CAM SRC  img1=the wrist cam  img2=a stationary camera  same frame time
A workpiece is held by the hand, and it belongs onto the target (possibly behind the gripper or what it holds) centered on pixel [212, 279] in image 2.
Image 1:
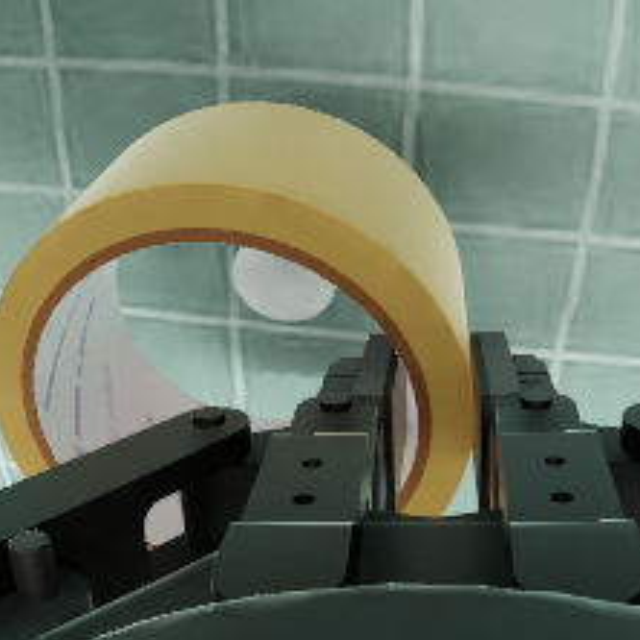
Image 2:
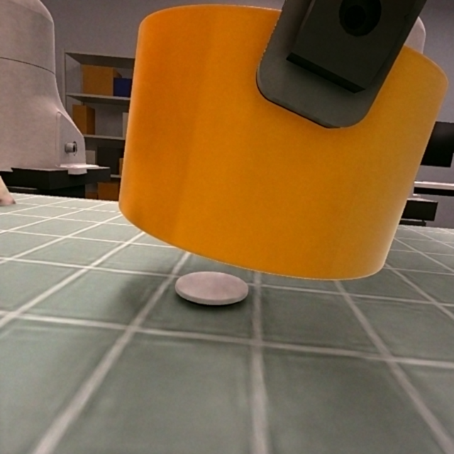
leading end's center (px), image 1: (263, 293)
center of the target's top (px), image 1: (281, 282)
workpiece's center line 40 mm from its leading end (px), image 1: (232, 383)
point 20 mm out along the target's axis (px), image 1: (266, 326)
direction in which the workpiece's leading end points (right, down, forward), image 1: [0.06, -0.40, 0.91]
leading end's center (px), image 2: (249, 223)
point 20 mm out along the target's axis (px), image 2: (215, 230)
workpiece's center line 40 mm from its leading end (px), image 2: (275, 113)
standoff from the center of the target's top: 24.0 mm
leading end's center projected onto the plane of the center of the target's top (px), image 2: (244, 283)
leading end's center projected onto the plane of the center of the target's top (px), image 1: (283, 242)

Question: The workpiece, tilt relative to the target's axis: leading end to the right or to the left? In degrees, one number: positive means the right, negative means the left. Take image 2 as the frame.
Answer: -7

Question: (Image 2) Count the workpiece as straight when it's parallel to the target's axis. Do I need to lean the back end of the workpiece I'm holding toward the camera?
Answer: No.

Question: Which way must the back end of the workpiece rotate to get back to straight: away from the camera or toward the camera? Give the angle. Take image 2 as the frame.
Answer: Away from the camera, 3°

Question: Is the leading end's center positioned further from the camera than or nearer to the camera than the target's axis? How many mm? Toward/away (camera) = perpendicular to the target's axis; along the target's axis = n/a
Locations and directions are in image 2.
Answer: nearer, 1.1 mm

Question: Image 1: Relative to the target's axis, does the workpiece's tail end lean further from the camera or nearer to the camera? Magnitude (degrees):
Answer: nearer, 8°

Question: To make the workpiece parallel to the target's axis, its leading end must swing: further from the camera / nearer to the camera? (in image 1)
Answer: nearer
